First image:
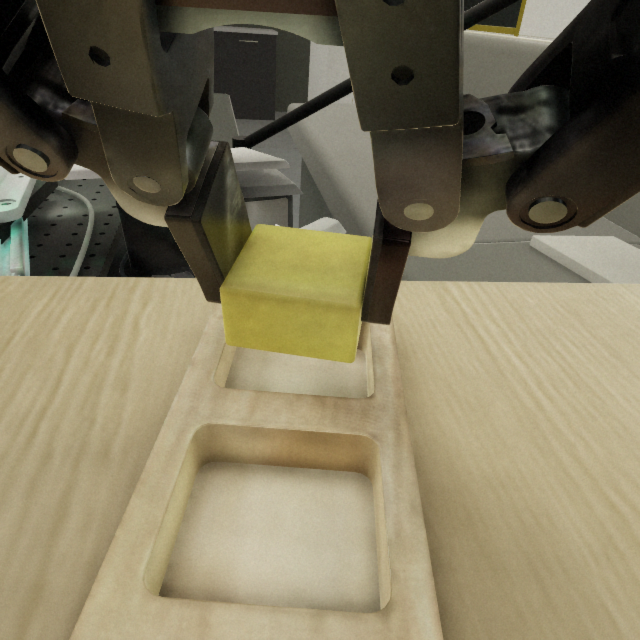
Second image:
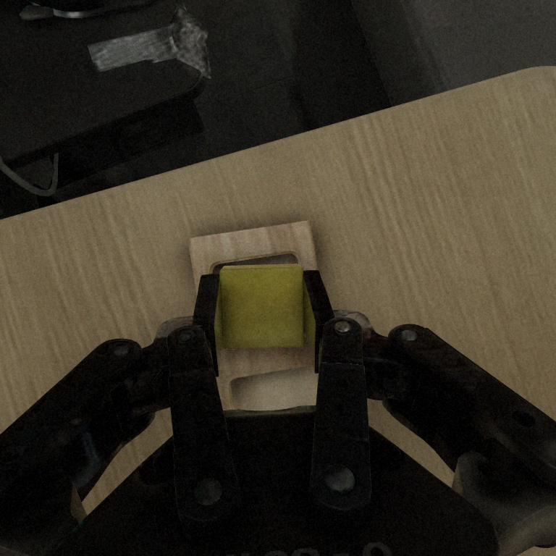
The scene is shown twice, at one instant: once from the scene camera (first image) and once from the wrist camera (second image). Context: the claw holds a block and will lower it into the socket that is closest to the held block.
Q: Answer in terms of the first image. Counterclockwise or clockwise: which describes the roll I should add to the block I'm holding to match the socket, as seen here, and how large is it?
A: Counterclockwise, 7°.

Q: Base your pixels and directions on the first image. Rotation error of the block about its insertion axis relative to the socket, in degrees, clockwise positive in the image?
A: +7

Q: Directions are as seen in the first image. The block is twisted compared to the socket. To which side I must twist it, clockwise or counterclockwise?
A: Counterclockwise

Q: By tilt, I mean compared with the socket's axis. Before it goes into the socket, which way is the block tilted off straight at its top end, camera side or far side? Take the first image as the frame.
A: Camera side

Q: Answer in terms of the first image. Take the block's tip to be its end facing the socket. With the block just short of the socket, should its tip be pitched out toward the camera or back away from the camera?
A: Out toward the camera

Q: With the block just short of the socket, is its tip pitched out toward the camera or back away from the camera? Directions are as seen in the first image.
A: Back away from the camera

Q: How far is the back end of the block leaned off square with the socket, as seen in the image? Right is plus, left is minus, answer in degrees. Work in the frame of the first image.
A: -2°
